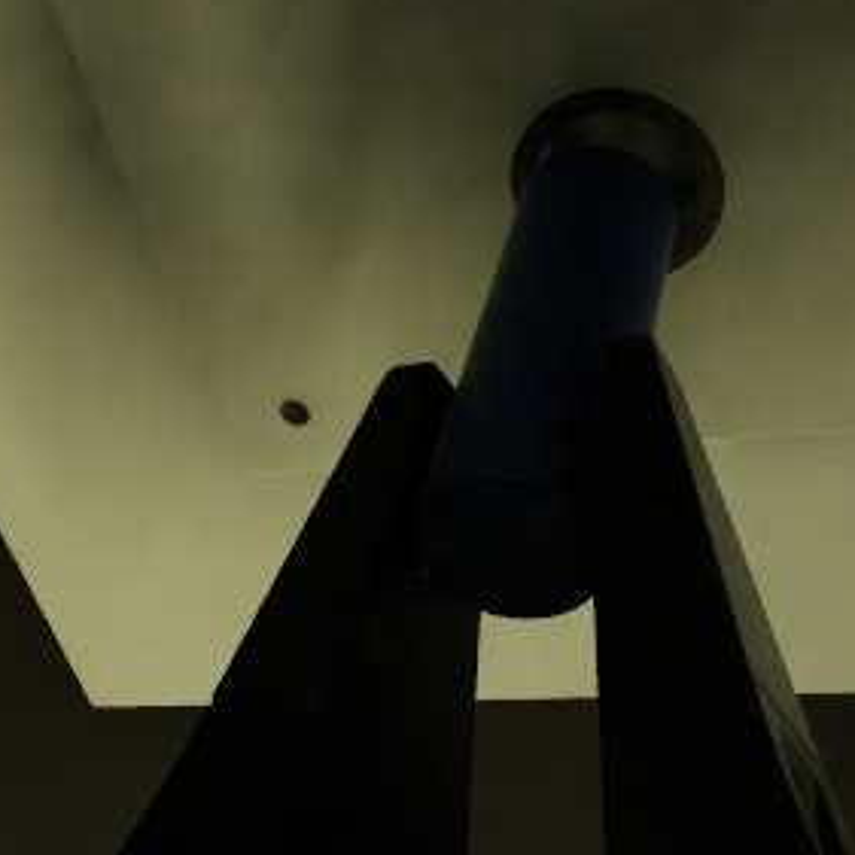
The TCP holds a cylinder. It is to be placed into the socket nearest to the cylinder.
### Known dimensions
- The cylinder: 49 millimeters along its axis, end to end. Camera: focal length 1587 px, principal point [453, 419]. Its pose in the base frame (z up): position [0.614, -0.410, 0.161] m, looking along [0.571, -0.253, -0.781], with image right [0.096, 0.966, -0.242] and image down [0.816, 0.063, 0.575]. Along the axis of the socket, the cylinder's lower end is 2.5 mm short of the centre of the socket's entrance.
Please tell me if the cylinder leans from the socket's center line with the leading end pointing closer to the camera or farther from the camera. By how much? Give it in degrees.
Closer, 5°

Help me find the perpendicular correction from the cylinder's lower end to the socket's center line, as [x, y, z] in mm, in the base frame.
[-1.2, 1.5, 0.0]

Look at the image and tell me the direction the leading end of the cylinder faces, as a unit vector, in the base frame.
[-0.11, -0.01, -0.99]

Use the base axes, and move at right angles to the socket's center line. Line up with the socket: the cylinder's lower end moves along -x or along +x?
-x

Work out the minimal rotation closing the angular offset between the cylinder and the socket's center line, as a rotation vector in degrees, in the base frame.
[1, -6, 0]

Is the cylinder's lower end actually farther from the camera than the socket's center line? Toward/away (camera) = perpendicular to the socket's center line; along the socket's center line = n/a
Yes

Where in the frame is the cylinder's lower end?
[598, 210]

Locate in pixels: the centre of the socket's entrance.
[616, 188]

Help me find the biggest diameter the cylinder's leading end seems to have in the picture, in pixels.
157 px

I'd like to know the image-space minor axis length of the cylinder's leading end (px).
129 px

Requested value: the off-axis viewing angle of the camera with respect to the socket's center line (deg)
29°

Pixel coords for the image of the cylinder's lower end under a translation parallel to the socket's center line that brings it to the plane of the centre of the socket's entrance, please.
[602, 198]

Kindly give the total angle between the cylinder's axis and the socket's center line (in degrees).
6°
